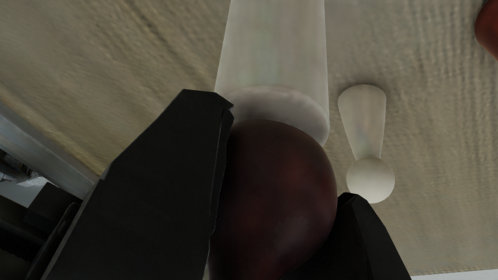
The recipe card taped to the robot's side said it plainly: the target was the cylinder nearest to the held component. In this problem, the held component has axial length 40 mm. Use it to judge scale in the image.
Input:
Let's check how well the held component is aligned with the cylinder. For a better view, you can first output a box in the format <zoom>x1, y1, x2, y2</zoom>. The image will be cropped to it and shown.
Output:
<zoom>170, 10, 440, 280</zoom>
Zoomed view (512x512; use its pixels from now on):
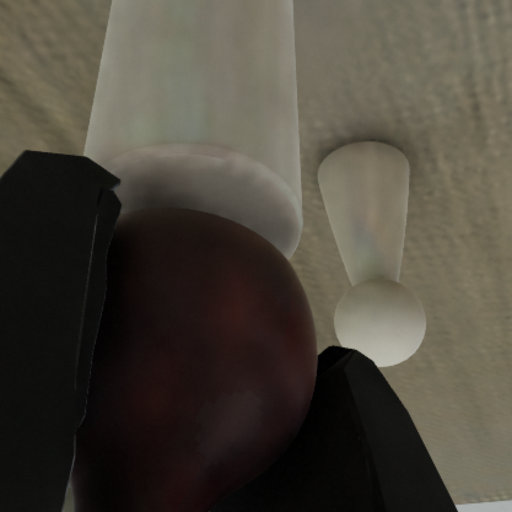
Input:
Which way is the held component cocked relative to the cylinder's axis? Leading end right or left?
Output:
right
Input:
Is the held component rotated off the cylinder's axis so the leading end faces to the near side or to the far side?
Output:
far side
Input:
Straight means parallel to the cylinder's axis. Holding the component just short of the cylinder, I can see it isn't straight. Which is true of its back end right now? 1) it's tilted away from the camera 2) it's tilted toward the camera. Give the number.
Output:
2
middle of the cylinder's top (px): x=186, y=235
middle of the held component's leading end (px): x=186, y=291
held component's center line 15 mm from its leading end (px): x=161, y=395
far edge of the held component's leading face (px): x=180, y=359
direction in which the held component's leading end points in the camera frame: [0.21, -0.72, 0.66]
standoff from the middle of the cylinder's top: 9 mm
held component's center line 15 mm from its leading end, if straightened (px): x=179, y=403
